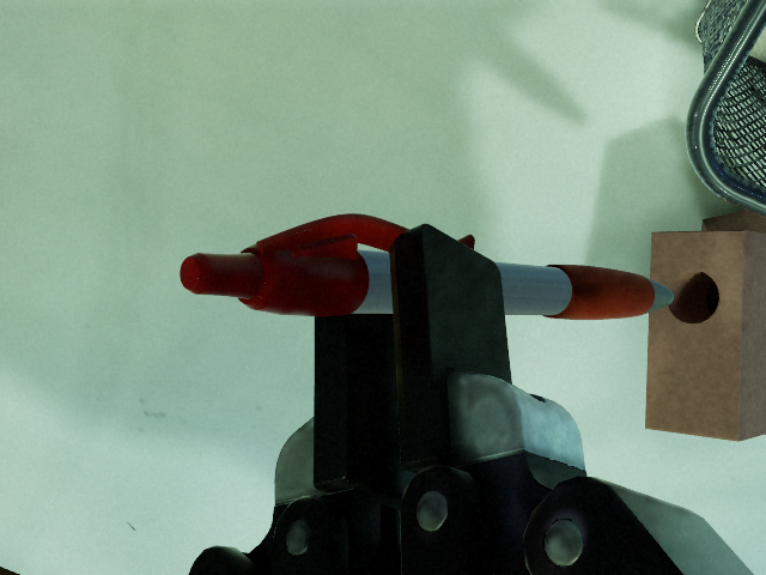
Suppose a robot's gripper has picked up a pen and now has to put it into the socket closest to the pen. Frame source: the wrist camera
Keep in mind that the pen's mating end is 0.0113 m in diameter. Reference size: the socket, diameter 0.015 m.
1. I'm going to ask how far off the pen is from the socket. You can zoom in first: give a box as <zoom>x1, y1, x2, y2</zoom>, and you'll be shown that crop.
<zoom>556, 230, 766, 440</zoom>
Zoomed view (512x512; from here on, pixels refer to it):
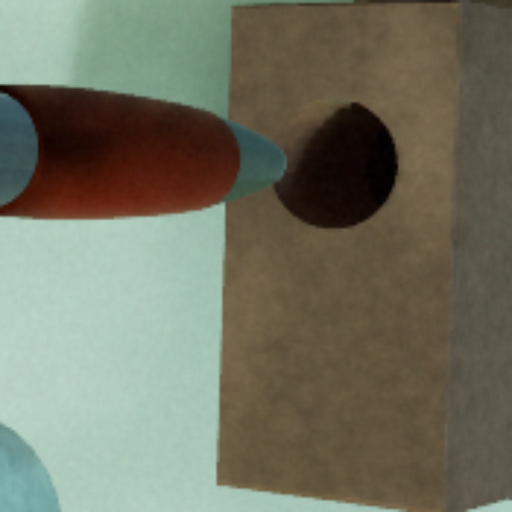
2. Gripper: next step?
Move the pen 4.9 mm away from the camera. Then guide it straight in.
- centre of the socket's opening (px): [332, 163]
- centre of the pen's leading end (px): [267, 163]
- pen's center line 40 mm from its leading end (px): [76, 153]
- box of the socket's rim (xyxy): [269, 98, 397, 229]
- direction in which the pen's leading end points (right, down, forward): [0.67, 0.03, 0.74]
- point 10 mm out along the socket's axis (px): [295, 161]
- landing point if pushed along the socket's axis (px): [374, 169]
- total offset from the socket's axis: 4.9 mm
